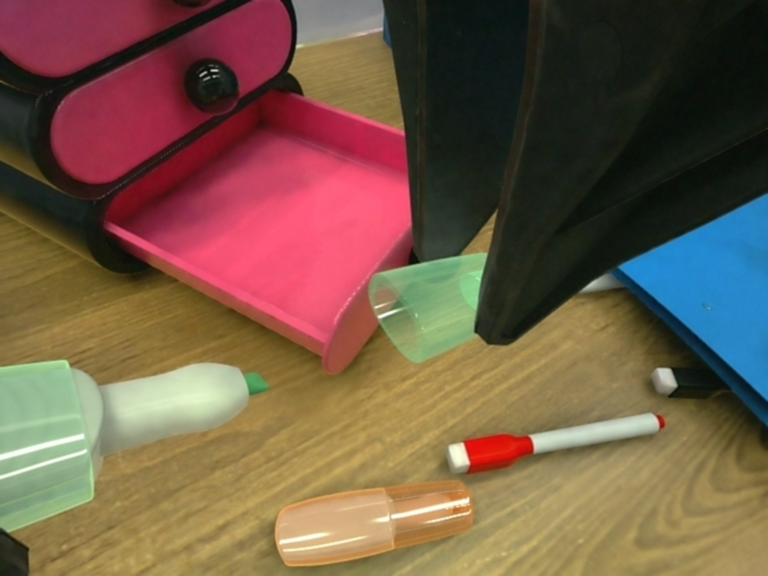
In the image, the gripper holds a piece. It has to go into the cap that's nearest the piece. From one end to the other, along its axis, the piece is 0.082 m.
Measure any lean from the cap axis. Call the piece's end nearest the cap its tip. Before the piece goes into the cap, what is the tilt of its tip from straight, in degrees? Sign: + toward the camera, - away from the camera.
-9°
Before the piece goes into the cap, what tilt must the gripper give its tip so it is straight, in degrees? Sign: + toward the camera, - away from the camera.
+9°
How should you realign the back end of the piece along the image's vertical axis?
Tilt it down
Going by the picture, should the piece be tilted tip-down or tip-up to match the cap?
tip-up
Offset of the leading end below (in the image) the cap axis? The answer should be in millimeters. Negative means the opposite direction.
4.3
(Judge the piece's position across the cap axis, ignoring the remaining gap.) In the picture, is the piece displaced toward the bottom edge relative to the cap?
Yes
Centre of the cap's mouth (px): (395, 317)
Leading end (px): (265, 380)
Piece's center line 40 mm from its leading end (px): (31, 437)
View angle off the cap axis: 60°
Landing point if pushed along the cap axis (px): (398, 334)
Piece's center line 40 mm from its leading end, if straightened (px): (38, 459)
